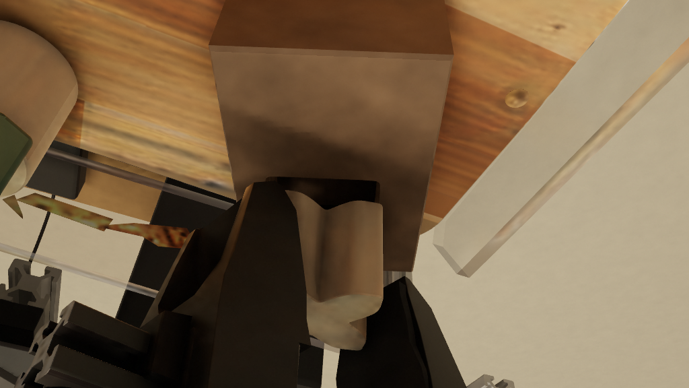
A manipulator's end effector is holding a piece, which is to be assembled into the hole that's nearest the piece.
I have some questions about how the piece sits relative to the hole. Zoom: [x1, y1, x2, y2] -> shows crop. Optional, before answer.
[220, 150, 430, 360]
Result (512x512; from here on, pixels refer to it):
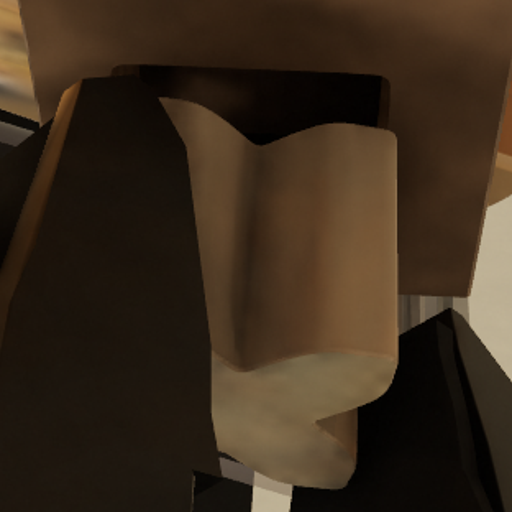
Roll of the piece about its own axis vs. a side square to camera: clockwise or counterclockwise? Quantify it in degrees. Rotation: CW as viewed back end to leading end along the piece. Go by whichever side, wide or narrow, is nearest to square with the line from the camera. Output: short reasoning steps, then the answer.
Across its leading end, its midline runs from (120, 172) to (374, 207)
Square to the camera, that would run from (120, 178) to (376, 200)
So it's rolled about 5° clockwise
Answer: Clockwise, 5 deg
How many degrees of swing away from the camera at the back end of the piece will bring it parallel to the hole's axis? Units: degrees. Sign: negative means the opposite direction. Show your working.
If it were straight, the piece would be seen about 50° from end-on
It's seen about 52° from end-on
Its back end leans 52 - 50 = 2° away from the camera, so its leading end points toward the camera
Answer: -2
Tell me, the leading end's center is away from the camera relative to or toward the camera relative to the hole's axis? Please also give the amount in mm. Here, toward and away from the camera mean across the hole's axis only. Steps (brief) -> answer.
Leading end at (248, 189), hole at (251, 159)
Gap along the axis ≈ 2.2 mm
Pushed straight in, it lands at (250, 173)
Its miss has a component of 14.1 px away from the camera
Scale that way ≈ 6.63 px/mm
Offset = 14.1 / 6.63 = 2.1 mm
Answer: Away, 2.1 mm
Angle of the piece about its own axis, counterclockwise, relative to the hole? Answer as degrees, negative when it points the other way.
-8
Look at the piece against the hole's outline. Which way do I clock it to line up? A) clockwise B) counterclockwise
B
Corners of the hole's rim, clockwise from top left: (108, 62), (392, 74), (376, 243), (128, 232)
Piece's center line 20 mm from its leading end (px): (232, 368)
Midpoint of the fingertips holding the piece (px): (233, 272)
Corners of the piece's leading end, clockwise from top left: (128, 89), (401, 128), (351, 275), (112, 244)
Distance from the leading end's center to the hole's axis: 2.1 mm
